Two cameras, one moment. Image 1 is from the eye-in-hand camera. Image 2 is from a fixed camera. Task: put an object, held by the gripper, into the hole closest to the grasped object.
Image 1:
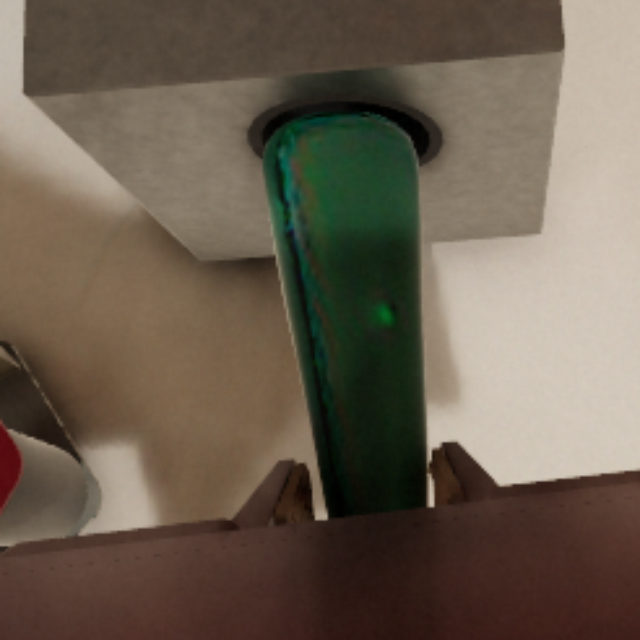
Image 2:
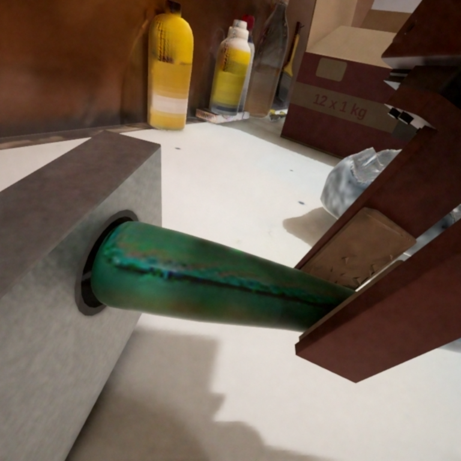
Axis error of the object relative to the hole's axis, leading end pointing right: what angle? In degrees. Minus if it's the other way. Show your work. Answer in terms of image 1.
Leading end at x=338, y=139
50 mm back along its center line: x=364, y=371
If it were straight, that would be at x=348, y=372
The difference has a component of 15.3 px right
At about 5.08 px/mm, that's 15.3 / 5.08 = 3.0 mm
Its back end leans asin(3.0 / 50) = 3° that way, so its leading end points left
Final answer: -3
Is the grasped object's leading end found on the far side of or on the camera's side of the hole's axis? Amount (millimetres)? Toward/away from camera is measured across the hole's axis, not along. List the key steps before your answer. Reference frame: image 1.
Image 1: leading end at x=338, y=139, hole at x=347, y=142
Image 2: leading end at x=111, y=258, hole at x=113, y=259
Let g be the gap along the axis, d the offset away from image 1's camera, and s the offset to the right in image 1
s ≈ -1.8 mm
In image 1 it looks -0.7 mm out along the axis: 0.88 g + 0.47 d = -0.7
In image 2 it looks -0.2 mm across the axis (down is positive): 0.72 d - 0.7 s = -0.2
Solving: g = 0.3 mm, d = -2.0 mm
Final answer: Camera's side, 2.0 mm
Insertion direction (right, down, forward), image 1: [-0.07, -0.98, 0.16]
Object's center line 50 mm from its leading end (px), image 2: x=250, y=289
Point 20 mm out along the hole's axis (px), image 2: x=166, y=274
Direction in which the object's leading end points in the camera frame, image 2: [-0.98, -0.22, 0.00]
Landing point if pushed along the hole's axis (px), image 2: x=110, y=258
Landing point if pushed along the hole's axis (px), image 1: x=338, y=137
